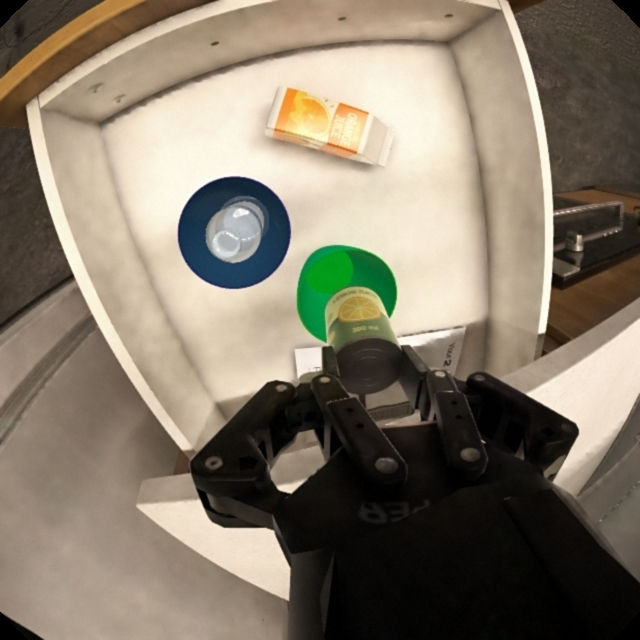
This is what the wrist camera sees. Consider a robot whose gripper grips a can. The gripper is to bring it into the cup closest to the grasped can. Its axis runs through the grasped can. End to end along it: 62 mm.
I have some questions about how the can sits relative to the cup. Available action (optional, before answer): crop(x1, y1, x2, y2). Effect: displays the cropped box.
crop(300, 170, 480, 350)
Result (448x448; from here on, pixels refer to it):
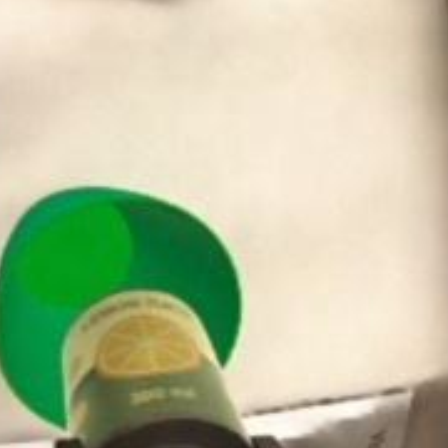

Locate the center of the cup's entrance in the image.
[122, 324]

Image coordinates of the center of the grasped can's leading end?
[134, 351]

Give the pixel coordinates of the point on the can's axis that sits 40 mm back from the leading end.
[154, 435]

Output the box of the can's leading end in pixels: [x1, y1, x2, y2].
[62, 287, 205, 410]

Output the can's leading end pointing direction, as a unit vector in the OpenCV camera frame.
[-0.03, -0.54, 0.84]

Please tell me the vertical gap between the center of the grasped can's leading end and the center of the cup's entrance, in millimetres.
8.9 mm

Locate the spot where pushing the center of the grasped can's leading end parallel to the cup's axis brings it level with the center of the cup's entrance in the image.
[126, 339]

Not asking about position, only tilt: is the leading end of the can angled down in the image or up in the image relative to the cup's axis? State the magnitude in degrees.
up, 7.4°

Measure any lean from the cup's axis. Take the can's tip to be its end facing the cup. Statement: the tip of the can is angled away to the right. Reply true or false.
true

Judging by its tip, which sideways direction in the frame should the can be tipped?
Left

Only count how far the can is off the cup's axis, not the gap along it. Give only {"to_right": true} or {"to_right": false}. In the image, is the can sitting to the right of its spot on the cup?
{"to_right": true}

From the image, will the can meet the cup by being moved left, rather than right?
Yes

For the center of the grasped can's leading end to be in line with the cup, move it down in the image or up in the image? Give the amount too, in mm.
up, 5.2 mm

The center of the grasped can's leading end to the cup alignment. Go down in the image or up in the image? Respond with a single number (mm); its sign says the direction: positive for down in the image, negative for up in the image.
-5.2
